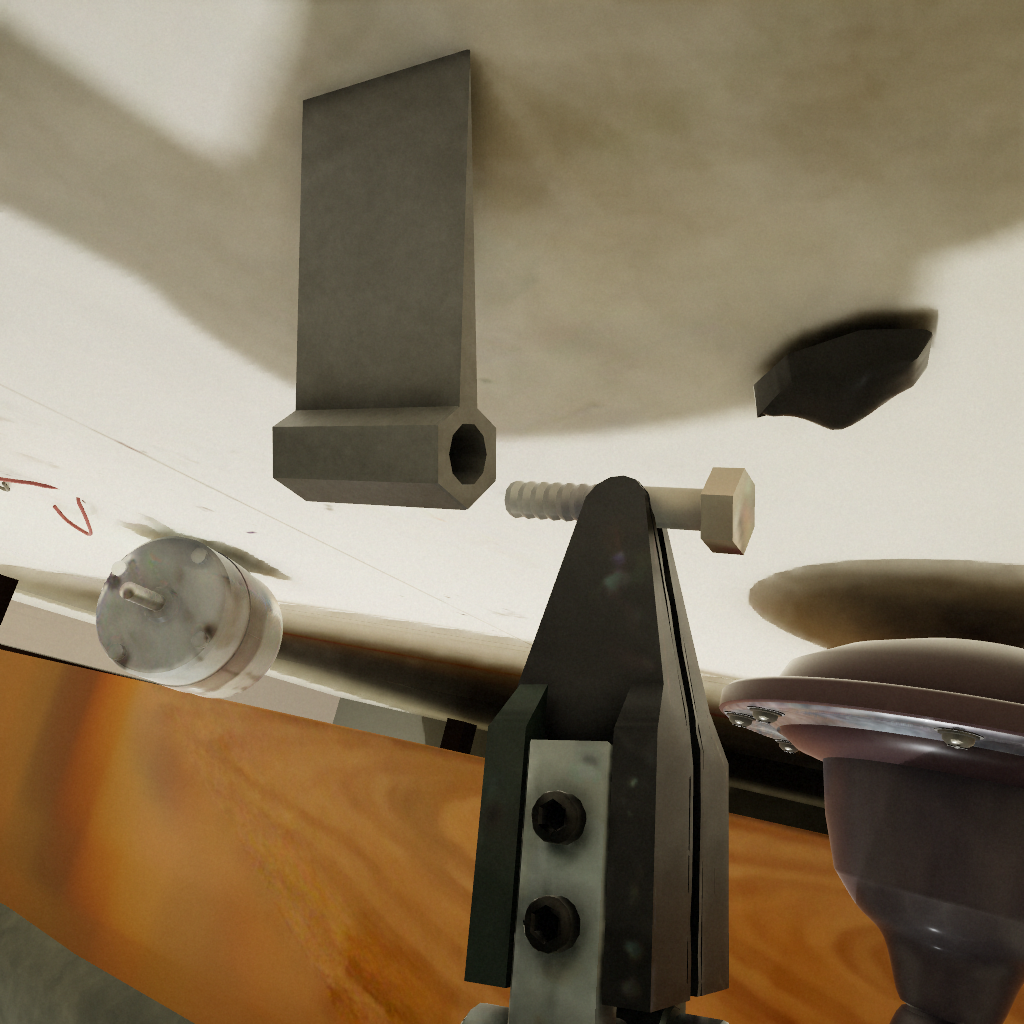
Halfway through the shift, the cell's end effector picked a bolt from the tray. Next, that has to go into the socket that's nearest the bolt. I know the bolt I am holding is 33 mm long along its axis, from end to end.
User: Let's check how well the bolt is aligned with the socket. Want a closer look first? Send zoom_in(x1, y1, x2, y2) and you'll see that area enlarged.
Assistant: zoom_in(390, 290, 760, 660)
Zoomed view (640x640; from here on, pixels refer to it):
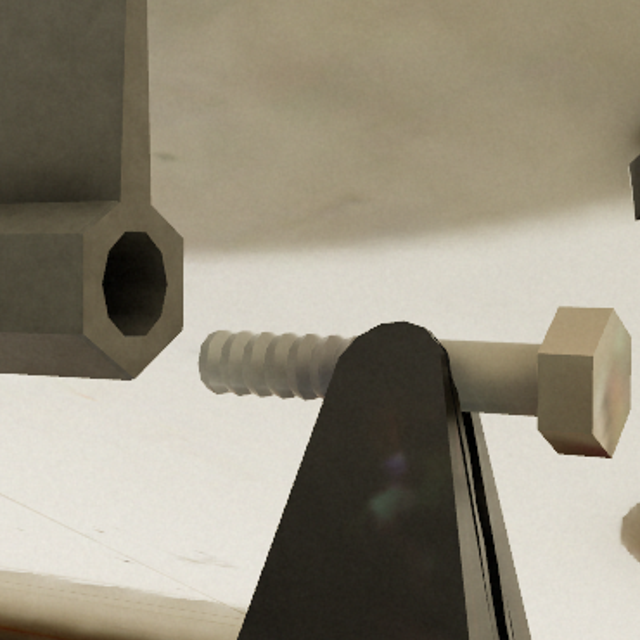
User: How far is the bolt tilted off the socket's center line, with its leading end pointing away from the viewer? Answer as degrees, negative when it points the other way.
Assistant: -4
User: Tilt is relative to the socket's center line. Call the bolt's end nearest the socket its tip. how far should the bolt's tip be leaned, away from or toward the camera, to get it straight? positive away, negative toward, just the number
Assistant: +4°
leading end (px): (212, 361)
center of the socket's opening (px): (135, 284)
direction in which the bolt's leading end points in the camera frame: [-0.86, -0.06, 0.51]
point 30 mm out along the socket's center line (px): (454, 287)
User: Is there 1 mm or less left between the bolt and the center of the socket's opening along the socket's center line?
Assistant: no
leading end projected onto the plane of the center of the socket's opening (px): (133, 357)
